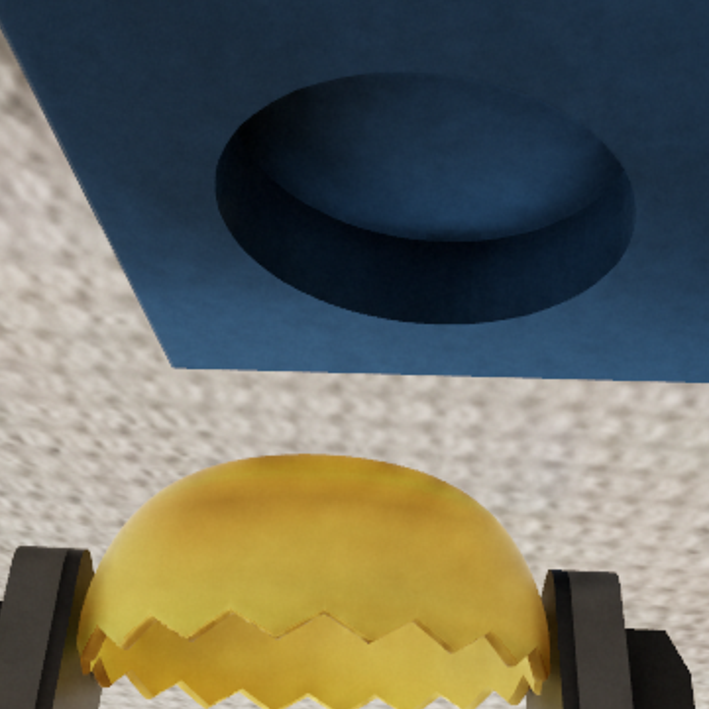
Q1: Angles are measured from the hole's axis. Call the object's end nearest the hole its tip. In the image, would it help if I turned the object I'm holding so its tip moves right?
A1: Yes
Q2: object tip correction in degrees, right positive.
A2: 4
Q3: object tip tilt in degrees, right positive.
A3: -4
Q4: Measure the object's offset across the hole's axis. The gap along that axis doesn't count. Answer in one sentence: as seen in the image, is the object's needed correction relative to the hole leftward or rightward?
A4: Its needed correction is rightward.
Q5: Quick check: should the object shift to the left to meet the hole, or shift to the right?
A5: It should shift to the right.
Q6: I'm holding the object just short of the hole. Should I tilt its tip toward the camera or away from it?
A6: Away from the camera.
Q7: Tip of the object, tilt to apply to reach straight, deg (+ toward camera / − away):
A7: -7°
